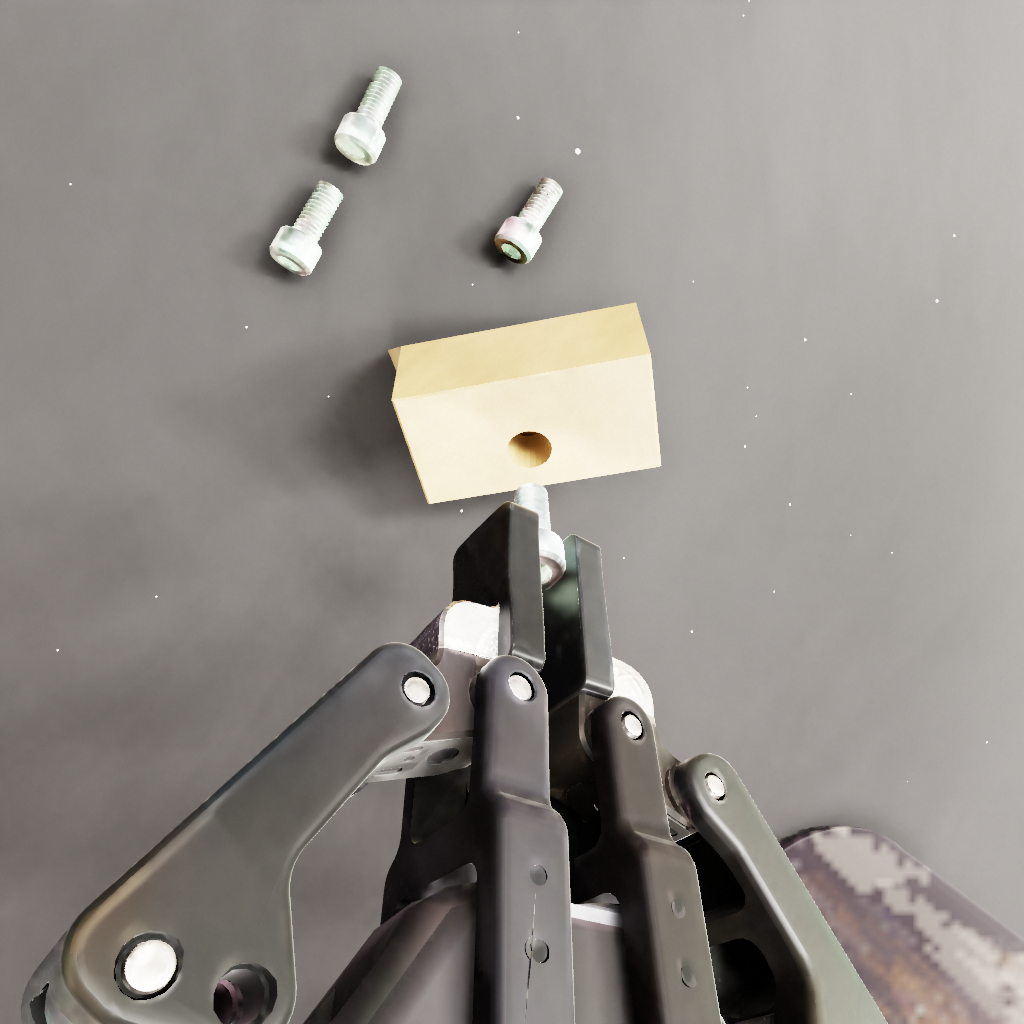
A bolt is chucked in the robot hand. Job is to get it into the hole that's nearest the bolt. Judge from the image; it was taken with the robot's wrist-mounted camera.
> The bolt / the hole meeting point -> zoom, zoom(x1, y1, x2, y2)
zoom(440, 390, 600, 550)
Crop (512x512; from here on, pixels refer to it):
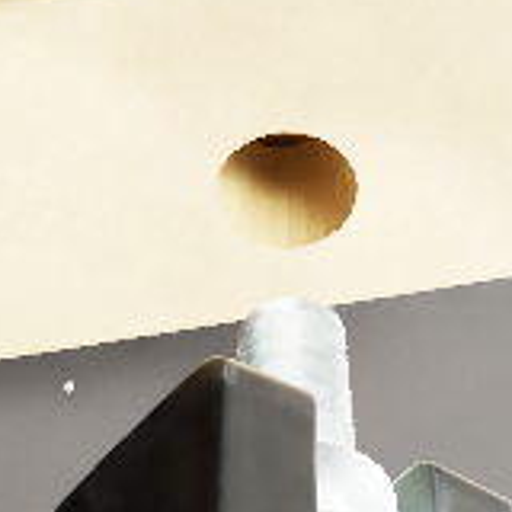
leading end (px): [291, 338]
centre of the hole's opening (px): [286, 191]
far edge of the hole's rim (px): [289, 248]
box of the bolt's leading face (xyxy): [237, 297, 345, 378]
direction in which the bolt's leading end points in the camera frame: [-0.03, -0.68, 0.74]
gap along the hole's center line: 21.9 mm
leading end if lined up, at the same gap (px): [295, 375]
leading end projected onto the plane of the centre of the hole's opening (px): [281, 155]

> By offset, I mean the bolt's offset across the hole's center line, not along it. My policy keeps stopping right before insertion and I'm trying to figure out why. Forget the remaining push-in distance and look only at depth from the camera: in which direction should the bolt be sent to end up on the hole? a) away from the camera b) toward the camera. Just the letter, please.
a
